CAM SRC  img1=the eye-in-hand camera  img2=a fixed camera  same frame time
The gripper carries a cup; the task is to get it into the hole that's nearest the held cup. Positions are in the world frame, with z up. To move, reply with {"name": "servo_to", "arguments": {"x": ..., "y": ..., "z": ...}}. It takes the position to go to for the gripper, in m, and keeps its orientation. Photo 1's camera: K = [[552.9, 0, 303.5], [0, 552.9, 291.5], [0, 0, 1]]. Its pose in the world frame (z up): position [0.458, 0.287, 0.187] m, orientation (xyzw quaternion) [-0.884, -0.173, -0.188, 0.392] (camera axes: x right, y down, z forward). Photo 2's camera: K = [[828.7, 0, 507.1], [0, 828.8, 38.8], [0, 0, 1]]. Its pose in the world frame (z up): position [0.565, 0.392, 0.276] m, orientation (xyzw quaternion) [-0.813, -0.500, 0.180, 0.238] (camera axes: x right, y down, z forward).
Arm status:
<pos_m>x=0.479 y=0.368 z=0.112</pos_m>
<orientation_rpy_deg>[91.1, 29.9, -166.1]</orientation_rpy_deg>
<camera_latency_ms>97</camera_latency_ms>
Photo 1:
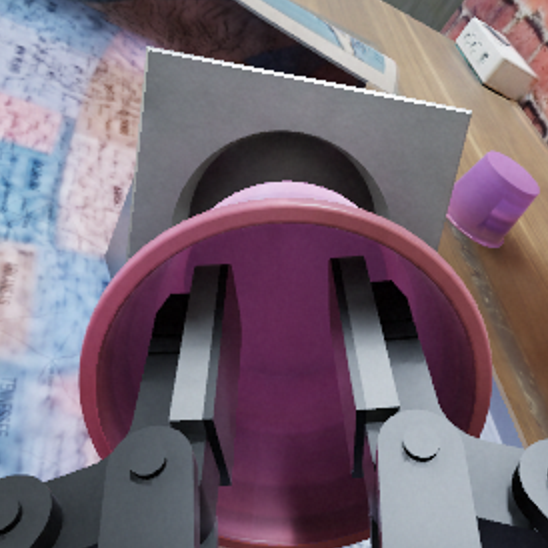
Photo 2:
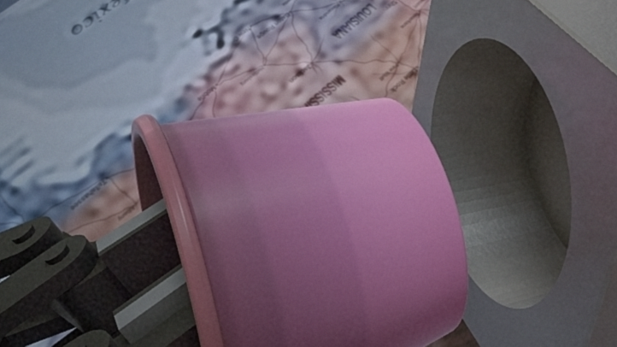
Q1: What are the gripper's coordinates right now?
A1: x=0.479 y=0.368 z=0.112

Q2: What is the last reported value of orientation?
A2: [91.1, 29.9, -166.1]
